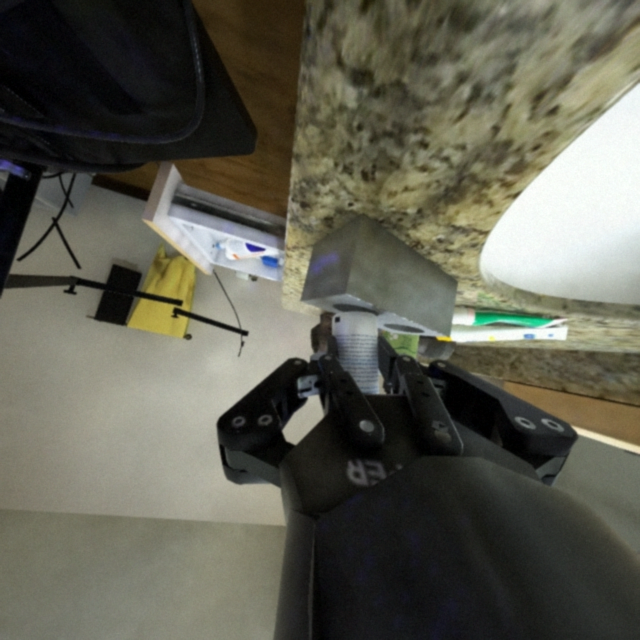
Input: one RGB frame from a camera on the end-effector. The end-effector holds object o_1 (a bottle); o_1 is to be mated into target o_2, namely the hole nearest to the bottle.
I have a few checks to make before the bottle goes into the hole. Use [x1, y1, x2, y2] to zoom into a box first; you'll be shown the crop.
[300, 270, 410, 380]
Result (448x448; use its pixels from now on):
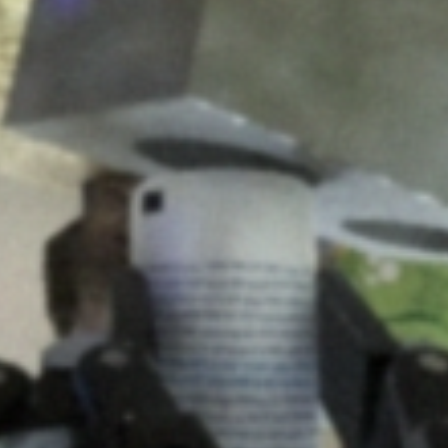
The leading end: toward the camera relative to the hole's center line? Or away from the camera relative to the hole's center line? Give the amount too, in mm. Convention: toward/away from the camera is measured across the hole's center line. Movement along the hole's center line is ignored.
Unclear from this view: probably between 12.0 mm toward and 6.0 mm away. I'd look again from closer, or from another side.
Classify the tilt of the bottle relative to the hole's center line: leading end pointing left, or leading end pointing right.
Left
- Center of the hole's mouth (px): (225, 165)
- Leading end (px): (221, 183)
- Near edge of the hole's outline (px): (229, 144)
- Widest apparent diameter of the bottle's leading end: 171 px
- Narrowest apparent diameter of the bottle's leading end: 33 px
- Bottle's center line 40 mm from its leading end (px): (222, 377)
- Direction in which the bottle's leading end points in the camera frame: [0.02, -0.99, 0.17]
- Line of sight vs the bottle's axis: 79 degrees
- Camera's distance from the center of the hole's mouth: 17.9 cm
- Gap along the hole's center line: 4.6 mm
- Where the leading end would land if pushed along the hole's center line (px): (225, 162)
